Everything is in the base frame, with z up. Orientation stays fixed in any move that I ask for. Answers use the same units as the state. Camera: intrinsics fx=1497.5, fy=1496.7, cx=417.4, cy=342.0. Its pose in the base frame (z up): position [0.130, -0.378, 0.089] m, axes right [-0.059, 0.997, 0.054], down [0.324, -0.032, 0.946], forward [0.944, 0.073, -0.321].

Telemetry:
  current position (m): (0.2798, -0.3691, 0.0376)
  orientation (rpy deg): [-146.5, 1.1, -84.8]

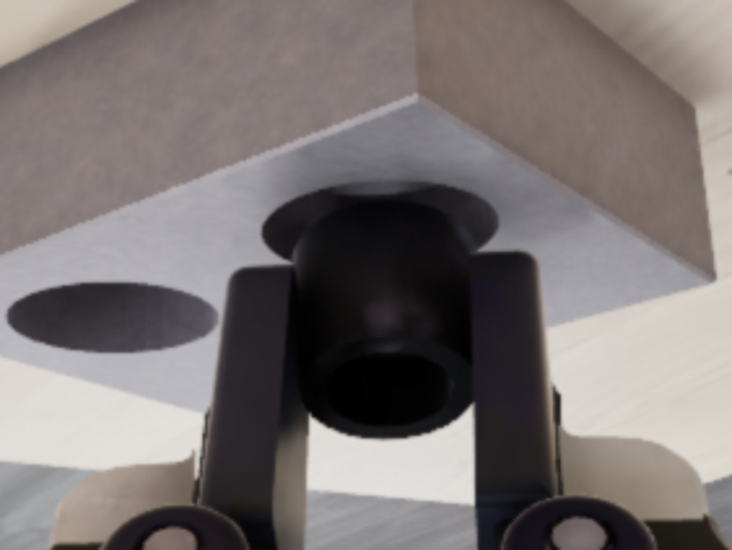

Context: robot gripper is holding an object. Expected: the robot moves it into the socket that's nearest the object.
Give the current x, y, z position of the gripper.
(0.2798, -0.3691, 0.0376)

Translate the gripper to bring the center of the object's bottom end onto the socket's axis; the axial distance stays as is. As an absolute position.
(0.2792, -0.3695, 0.0376)
